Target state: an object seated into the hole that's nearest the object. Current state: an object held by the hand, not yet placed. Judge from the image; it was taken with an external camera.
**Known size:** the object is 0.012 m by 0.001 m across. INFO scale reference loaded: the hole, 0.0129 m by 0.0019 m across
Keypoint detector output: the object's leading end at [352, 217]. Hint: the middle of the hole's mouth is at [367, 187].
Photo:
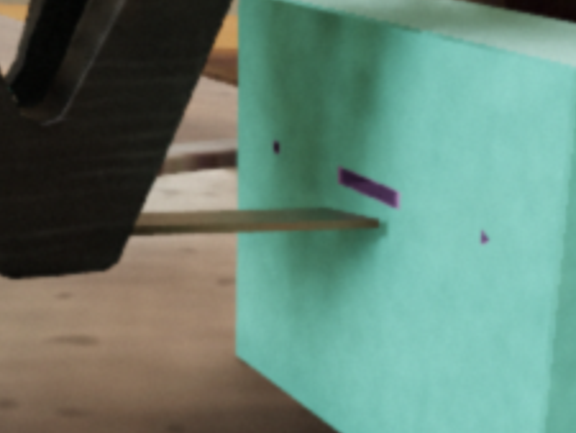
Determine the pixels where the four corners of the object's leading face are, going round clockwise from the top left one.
[327, 207], [379, 219], [379, 228], [327, 215]
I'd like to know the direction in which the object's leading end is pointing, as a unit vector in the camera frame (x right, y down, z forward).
[0.77, -0.10, 0.63]
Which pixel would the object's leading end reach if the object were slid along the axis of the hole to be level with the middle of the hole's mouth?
[364, 216]
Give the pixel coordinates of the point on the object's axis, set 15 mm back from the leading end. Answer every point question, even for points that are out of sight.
[232, 221]
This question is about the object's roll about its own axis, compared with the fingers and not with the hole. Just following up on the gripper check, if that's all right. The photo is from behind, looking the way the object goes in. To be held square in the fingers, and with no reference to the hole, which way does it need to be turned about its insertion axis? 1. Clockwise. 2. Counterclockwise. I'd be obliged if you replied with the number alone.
1
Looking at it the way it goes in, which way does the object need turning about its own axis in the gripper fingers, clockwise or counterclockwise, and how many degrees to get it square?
9° clockwise
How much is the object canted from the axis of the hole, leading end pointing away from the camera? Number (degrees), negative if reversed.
1
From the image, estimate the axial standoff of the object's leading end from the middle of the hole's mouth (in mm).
2
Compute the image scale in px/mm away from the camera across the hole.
4.2
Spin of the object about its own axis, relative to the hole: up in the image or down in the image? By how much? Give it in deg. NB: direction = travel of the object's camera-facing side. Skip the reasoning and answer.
7° up
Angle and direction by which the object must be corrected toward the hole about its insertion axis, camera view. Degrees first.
7° clockwise
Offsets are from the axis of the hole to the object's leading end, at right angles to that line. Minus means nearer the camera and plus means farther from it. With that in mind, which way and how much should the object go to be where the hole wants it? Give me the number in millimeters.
-1 mm
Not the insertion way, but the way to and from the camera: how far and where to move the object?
1 mm closer to the camera
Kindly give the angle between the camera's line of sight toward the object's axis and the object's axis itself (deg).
60
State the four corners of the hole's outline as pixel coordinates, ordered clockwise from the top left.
[341, 168], [396, 191], [395, 207], [340, 183]
